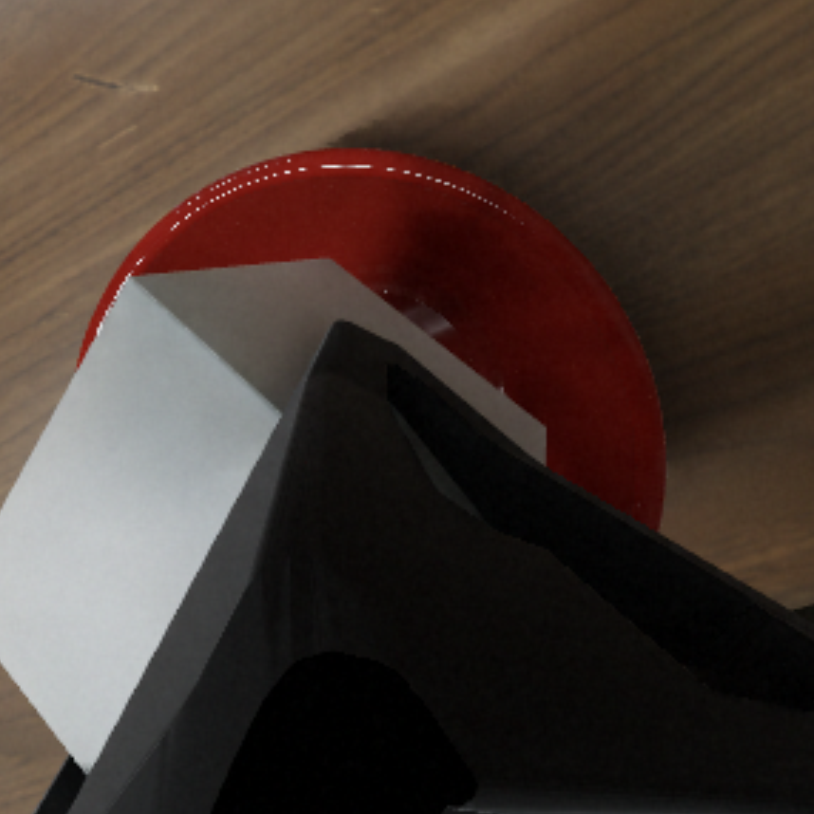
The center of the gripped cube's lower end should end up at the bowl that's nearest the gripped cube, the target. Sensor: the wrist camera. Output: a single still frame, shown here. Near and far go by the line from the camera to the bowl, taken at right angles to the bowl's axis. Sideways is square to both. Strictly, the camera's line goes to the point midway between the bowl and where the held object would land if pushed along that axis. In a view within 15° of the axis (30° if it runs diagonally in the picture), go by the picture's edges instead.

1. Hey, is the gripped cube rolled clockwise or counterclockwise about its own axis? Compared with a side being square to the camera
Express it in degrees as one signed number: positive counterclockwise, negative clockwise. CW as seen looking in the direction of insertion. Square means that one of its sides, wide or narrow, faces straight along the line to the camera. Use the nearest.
+7

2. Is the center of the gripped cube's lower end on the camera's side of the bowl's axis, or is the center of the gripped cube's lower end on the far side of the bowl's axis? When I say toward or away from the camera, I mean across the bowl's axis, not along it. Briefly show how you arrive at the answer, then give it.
Leading end at (358, 436), bowl at (340, 459)
Gap along the axis ≈ 6.9 mm
Pushed straight in, it lands at (363, 426)
Its miss has a component of 40.1 px towards the camera
Scale that way ≈ 3.5 px/mm
Offset = 40.1 / 3.5 = 11.5 mm
Answer: camera's side

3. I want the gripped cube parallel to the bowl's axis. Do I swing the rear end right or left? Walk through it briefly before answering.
Leading end at (358, 436)
10 mm back along its center line: (342, 452)
If it were straight, that would be at (348, 454)
The difference has a component of 6.0 px left
At about 4.3 px/mm, that's 6.0 / 4.3 = 1.4 mm
Its rear end leans asin(1.4 / 10) = 8° that way, so its leading end points right
Answer: right
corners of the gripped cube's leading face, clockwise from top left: (329, 256), (547, 427), (387, 619), (207, 443)
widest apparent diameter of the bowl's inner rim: 567 px
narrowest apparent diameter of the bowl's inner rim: 523 px
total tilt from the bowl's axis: 8°
